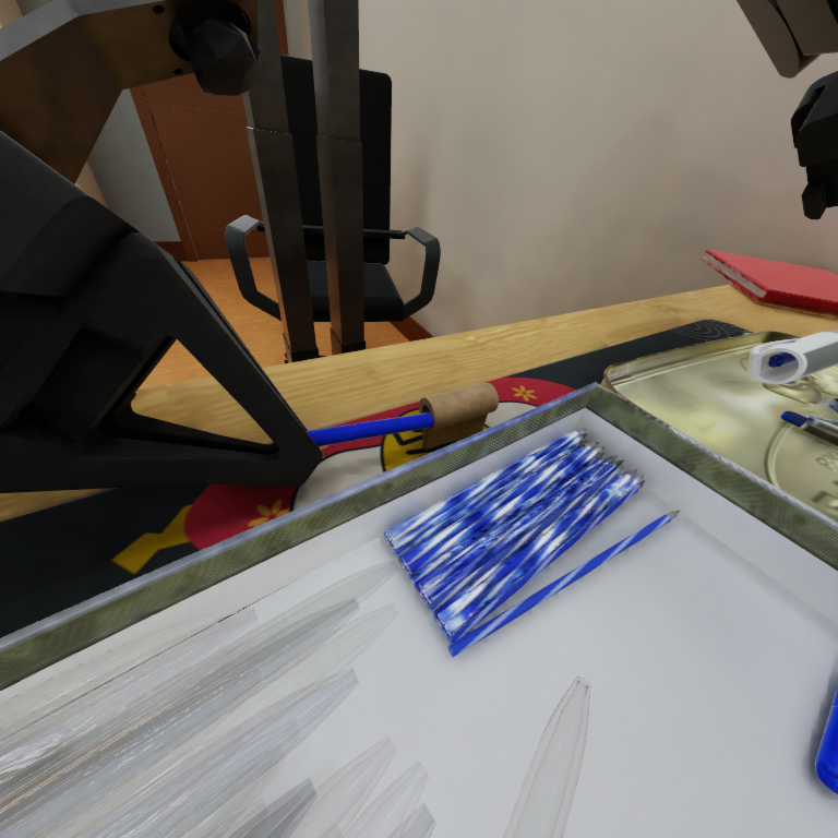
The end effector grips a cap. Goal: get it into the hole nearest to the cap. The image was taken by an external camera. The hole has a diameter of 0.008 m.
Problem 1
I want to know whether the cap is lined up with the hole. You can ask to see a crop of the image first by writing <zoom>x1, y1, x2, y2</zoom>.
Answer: <zoom>340, 360, 450, 470</zoom>
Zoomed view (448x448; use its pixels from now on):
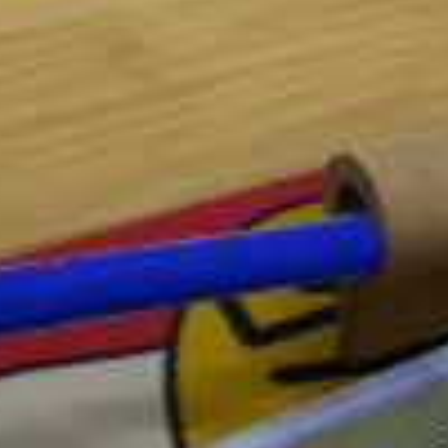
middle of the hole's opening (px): (354, 218)
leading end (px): (367, 243)
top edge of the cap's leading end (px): (362, 213)
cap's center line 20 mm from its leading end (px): (193, 271)
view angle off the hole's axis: 64°
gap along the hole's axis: 0.5 mm
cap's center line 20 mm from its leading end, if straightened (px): (196, 289)
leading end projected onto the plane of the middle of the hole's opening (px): (371, 242)
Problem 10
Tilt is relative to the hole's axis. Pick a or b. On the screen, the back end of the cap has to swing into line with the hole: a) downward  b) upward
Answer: a
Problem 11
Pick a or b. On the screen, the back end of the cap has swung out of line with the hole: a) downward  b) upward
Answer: b
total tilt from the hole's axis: 5°
